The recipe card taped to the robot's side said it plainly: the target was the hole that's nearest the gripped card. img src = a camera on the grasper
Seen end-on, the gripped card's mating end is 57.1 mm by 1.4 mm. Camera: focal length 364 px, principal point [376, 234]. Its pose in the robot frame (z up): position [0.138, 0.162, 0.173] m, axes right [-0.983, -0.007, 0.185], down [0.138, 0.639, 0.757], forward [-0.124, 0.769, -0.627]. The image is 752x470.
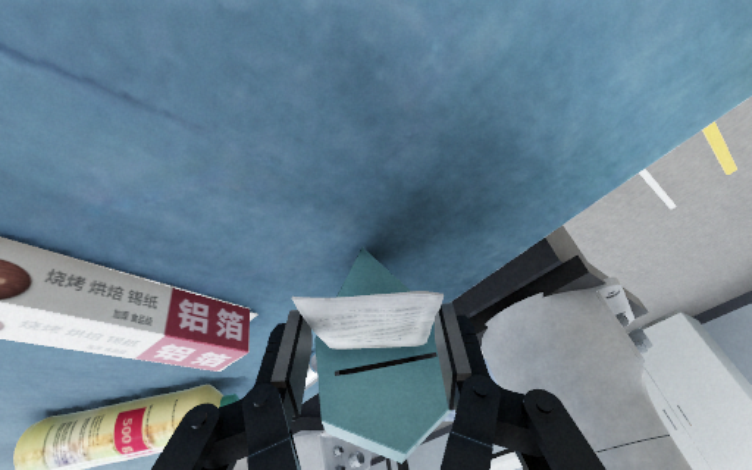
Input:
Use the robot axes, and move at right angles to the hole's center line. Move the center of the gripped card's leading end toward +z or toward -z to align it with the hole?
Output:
+z

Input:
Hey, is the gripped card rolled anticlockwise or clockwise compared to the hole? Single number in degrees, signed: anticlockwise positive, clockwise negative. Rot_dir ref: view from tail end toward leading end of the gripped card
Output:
-9.3

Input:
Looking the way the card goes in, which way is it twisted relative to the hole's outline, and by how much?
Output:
Clockwise, 9.3°

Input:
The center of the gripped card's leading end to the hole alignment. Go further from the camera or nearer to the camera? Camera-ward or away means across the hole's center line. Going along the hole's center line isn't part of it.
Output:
nearer

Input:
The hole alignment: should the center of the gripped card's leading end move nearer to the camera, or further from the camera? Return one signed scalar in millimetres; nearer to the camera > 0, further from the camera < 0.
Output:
5.3

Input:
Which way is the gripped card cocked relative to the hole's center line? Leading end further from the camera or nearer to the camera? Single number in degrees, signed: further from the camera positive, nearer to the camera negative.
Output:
12.2

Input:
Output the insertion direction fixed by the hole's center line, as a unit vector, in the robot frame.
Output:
[0.00, 1.00, 0.00]

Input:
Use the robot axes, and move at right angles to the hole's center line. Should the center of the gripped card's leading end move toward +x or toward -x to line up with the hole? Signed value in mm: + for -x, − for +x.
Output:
4.5

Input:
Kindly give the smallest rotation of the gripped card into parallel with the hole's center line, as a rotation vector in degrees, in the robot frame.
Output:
[11, 0, -5]

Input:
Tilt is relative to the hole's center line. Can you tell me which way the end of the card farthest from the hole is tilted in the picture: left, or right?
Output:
Left

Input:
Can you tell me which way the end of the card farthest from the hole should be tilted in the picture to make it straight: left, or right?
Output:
Right

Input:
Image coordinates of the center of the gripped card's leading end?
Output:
[377, 346]

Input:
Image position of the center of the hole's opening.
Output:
[386, 364]

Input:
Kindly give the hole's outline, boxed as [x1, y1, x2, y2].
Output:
[339, 354, 432, 374]

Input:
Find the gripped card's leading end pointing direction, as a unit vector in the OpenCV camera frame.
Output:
[0.05, 0.46, 0.89]

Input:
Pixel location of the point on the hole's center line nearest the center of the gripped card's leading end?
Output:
[387, 356]

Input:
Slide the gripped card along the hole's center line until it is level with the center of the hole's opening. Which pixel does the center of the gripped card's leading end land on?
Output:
[377, 355]

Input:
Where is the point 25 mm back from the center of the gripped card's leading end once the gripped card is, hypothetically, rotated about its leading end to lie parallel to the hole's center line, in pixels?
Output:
[378, 328]
